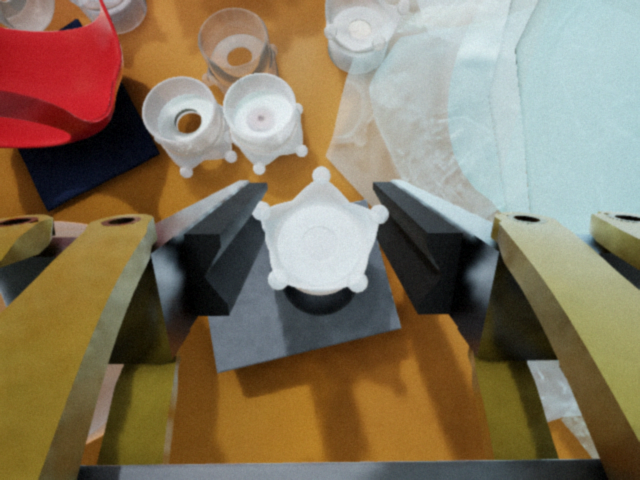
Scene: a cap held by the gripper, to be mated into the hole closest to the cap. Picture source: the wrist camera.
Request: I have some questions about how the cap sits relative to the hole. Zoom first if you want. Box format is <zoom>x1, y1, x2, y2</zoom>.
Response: <zoom>260, 180, 430, 350</zoom>
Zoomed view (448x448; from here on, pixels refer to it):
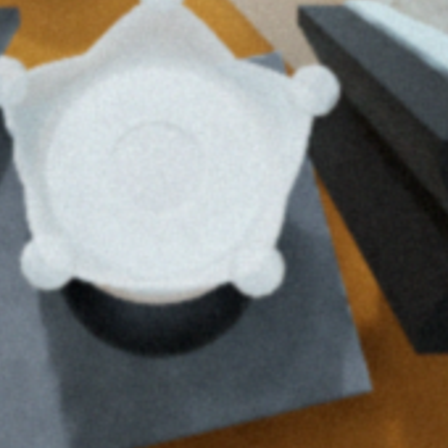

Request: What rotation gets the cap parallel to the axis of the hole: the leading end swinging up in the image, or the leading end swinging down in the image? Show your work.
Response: Leading end at (157, 194)
30 mm back along its center line: (157, 128)
If it were straight, that would be at (156, 166)
The difference has a component of 38.3 px up in the image
At about 7.0 px/mm, that's 38.3 / 7.0 = 5.5 mm
Its rear end leans asin(5.5 / 30) = 11° that way, so its leading end points down in the image
Answer: Up

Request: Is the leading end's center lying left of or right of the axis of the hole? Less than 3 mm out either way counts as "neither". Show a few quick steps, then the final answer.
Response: Leading end at (157, 194), hole at (157, 251)
Gap along the axis ≈ 13.3 mm
Pushed straight in, it lands at (157, 203)
Its miss has a component of 0.8 px left
Scale that way ≈ 5.23 px/mm
Offset = 0.8 / 5.23 = 0.2 mm
Answer: neither

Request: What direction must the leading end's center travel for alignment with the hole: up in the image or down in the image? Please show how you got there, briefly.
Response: Leading end at (157, 194), hole at (157, 251)
Gap along the axis ≈ 13.3 mm
Pushed straight in, it lands at (157, 203)
Its miss has a component of 47.8 px up in the image
Scale that way ≈ 5.23 px/mm
Offset = 47.8 / 5.23 = 9.1 mm
Answer: Down

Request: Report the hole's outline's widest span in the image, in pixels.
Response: 209 px

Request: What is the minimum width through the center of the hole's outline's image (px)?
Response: 206 px

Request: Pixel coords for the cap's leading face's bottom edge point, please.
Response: (156, 304)

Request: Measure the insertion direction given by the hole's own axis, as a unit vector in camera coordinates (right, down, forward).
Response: [0.00, 0.17, 0.98]

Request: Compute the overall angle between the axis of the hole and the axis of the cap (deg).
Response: 10 deg
